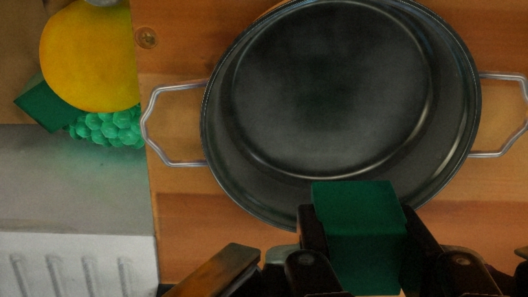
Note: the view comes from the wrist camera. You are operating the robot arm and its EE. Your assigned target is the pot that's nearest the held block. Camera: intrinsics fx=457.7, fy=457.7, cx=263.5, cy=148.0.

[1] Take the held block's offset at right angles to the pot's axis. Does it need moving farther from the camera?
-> No.

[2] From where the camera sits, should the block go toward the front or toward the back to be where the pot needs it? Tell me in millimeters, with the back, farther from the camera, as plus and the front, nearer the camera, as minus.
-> -31.3 mm
